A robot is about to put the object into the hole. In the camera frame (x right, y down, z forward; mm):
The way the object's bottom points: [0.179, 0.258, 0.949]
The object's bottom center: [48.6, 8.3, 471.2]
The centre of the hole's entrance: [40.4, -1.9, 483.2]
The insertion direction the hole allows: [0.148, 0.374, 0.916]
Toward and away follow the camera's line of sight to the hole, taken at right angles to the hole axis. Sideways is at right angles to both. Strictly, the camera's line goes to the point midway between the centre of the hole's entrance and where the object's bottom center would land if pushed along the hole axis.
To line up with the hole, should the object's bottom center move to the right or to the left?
left
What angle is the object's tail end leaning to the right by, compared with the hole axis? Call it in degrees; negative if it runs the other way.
-3
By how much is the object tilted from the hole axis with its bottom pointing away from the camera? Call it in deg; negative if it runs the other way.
7
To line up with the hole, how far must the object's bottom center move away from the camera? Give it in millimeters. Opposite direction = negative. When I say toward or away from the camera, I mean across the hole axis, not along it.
14.9
